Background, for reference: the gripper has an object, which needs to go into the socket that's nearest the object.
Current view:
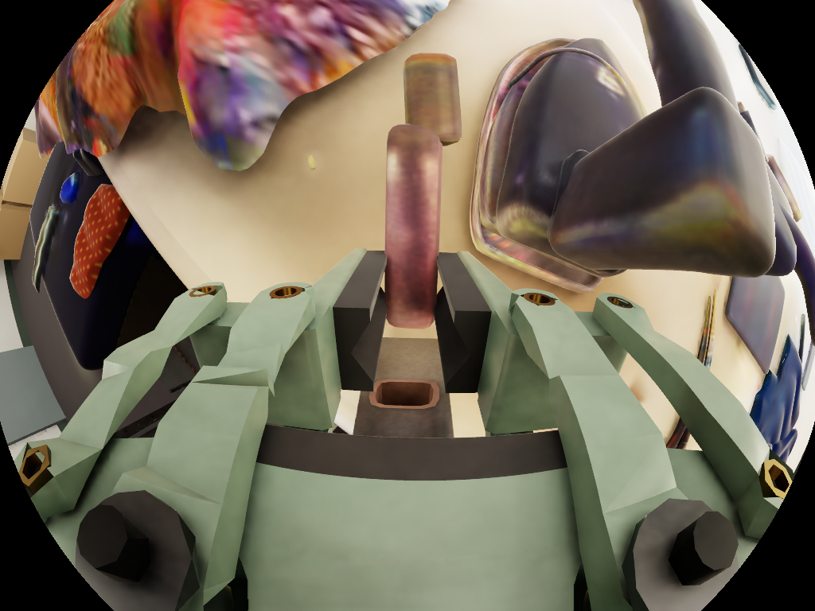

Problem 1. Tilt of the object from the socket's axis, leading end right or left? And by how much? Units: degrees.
0°
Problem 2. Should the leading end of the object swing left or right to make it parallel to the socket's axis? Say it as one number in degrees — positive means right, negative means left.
0
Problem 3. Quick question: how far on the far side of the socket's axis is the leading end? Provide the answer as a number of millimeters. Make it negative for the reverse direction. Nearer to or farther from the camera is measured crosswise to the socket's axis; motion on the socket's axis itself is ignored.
+15.7
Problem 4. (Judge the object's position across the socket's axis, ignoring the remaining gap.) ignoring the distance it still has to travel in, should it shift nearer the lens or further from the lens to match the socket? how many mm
nearer the lens, 15.7 mm
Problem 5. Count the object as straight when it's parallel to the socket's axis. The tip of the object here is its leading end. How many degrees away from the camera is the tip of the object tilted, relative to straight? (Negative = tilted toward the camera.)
-14°
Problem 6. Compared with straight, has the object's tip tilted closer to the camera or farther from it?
Closer to the camera.
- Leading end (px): (411, 327)
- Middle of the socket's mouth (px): (404, 393)
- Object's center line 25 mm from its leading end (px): (412, 260)
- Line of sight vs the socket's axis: 40°
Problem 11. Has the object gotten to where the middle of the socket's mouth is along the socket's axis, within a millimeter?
No
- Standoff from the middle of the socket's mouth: 19.1 mm
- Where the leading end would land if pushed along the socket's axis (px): (410, 364)
